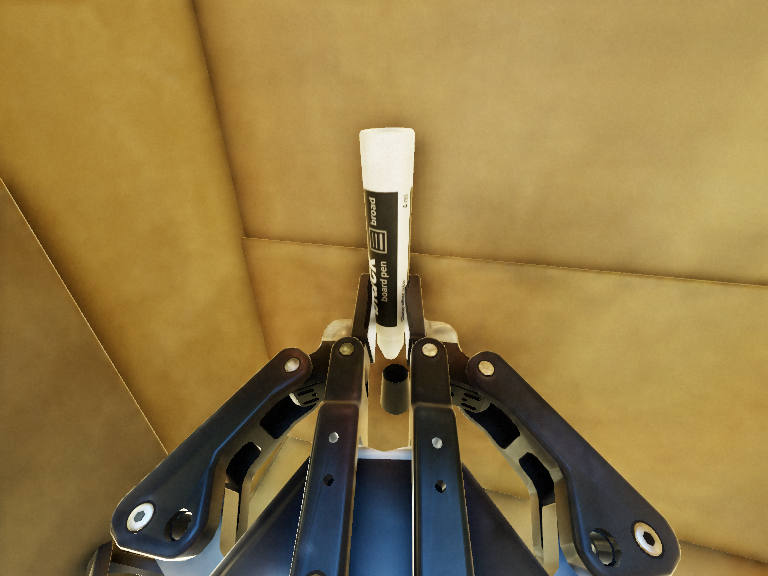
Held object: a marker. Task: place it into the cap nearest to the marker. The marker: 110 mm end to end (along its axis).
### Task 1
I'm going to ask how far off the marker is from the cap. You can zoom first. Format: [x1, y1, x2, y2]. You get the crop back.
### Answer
[320, 280, 480, 440]
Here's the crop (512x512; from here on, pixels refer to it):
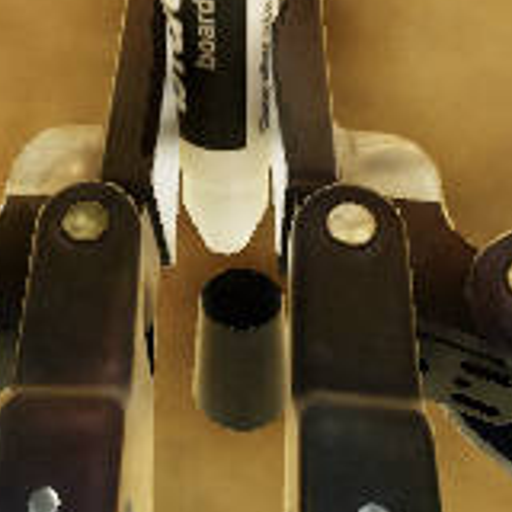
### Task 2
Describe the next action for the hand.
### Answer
Swing the marker's back end 8° away from the viewer, pivoting on its leading end. Move the marker 3 mm to the right and 2 mm toward the viewer. Then slide it straight in.
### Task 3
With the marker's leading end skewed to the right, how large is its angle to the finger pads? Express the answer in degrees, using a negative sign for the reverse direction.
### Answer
0
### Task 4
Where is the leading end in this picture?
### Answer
(226, 235)
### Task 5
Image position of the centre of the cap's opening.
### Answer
(241, 298)
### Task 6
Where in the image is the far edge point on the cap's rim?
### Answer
(241, 270)
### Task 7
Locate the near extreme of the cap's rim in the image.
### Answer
(242, 330)
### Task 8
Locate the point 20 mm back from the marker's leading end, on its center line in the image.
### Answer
(225, 153)
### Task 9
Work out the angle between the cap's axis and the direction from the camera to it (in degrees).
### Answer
45°
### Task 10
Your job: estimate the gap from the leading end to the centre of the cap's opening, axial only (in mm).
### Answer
13 mm
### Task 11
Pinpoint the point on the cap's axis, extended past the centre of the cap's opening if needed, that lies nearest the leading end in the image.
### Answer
(241, 244)
